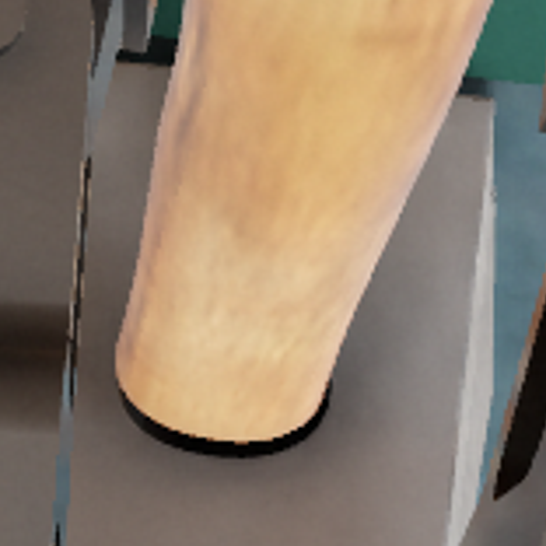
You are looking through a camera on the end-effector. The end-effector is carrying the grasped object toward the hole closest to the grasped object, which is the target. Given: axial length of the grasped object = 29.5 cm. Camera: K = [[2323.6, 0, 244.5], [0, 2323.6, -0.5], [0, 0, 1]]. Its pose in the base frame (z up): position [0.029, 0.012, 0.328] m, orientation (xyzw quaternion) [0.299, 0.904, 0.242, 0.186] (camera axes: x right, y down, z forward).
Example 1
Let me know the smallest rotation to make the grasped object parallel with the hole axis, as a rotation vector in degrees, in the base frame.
[3, 3, 8]

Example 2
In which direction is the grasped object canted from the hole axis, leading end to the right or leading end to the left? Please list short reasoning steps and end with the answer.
Leading end at [220, 369]
50 mm back along its center line: [249, 255]
If it were straight, that would be at [179, 242]
The difference has a component of 62.2 px to the right
At about 8.64 px/mm, that's 62.2 / 8.64 = 7.2 mm
Its tail end leans asin(7.2 / 50) = 8° that way, so its leading end points to the left
=> Left

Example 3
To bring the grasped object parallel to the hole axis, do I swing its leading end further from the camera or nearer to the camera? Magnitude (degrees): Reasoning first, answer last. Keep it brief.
Leading end at [220, 369]
50 mm back along its center line: [249, 255]
If it were straight, that would be at [179, 242]
The difference has a component of 31.9 px nearer to the camera
At about 8.12 px/mm, that's 31.9 / 8.12 = 3.9 mm
Its tail end leans asin(3.9 / 50) = 4° that way, so its leading end points further from the camera
=> Nearer, 4 deg

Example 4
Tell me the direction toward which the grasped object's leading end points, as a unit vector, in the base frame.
[0.68, 0.54, -0.50]
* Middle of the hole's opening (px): [224, 381]
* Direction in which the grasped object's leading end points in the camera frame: [-0.08, 0.41, 0.91]
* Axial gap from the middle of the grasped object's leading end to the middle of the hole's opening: 5.0 mm
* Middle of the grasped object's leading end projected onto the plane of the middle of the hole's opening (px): [223, 380]
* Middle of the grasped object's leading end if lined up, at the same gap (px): [220, 370]
